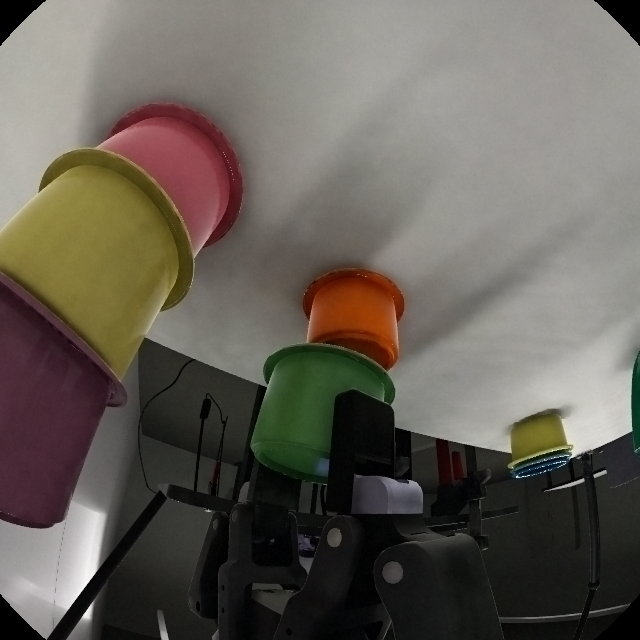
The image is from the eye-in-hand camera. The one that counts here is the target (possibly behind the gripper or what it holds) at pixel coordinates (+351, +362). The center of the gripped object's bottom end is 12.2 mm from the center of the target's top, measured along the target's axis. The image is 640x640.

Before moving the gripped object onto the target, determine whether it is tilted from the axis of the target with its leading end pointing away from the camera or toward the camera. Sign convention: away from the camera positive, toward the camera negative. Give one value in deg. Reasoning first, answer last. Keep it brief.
If it were straight, the gripped object would be seen about 63° from end-on
It's seen about 59° from end-on
Its tail end leans 63 - 59 = 4° toward the camera, so its leading end points away from the camera
Answer: 4

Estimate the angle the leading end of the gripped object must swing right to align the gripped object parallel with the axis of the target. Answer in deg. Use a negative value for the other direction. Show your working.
Leading end at (328, 385)
30 mm back along its center line: (312, 452)
If it were straight, that would be at (321, 456)
The difference has a component of 9.5 px left
At about 2.76 px/mm, that's 9.5 / 2.76 = 3.4 mm
Its tail end leans asin(3.4 / 30) = 7° that way, so its leading end points right
Answer: -7

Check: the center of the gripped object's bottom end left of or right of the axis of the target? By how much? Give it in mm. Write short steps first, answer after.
Leading end at (328, 385), target at (351, 362)
Gap along the axis ≈ 12.2 mm
Pushed straight on, it lands at (330, 360)
Its miss has a component of 21.3 px left
Scale that way ≈ 2.3 px/mm
Offset = 21.3 / 2.3 = 9.3 mm
Answer: Left, 9.3 mm

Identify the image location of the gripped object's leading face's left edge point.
(265, 373)

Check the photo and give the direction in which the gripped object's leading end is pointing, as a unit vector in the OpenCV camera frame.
[0.21, -0.70, 0.69]

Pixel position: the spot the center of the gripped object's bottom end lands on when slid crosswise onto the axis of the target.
(350, 387)

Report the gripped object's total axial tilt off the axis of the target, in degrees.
8°
